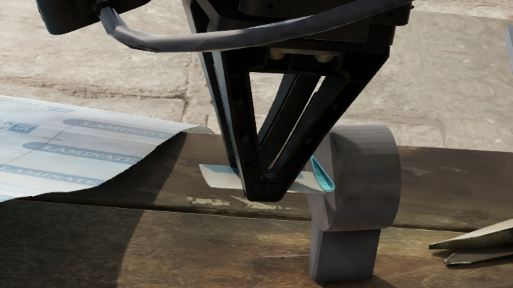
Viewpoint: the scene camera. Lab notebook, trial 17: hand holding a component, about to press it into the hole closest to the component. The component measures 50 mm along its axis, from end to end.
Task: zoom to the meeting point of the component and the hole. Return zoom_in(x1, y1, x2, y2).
zoom_in(180, 70, 370, 260)
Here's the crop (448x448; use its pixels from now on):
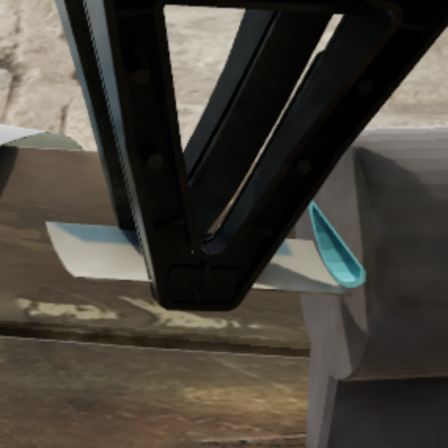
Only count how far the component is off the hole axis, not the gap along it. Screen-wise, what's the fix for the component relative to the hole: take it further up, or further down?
Take it further up on the screen.
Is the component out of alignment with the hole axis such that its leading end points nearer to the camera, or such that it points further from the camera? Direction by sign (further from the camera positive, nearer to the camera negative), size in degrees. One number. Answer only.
3
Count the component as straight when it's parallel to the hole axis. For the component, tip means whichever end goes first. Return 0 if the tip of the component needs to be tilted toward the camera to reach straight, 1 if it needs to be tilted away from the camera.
0
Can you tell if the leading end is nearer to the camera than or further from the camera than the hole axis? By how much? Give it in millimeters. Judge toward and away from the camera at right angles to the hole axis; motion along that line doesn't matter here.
7 mm nearer
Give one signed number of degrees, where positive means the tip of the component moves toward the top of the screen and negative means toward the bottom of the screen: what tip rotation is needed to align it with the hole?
6
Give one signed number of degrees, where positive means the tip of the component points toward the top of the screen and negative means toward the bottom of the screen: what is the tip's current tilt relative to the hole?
-6
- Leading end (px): x=330, y=271
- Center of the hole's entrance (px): x=334, y=254
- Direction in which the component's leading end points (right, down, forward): [0.94, 0.07, 0.32]
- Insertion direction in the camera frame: [0.96, -0.03, 0.28]
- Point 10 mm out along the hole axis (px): x=281, y=256
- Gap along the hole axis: 3 mm
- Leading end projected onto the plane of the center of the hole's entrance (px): x=348, y=271
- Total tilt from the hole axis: 6 deg
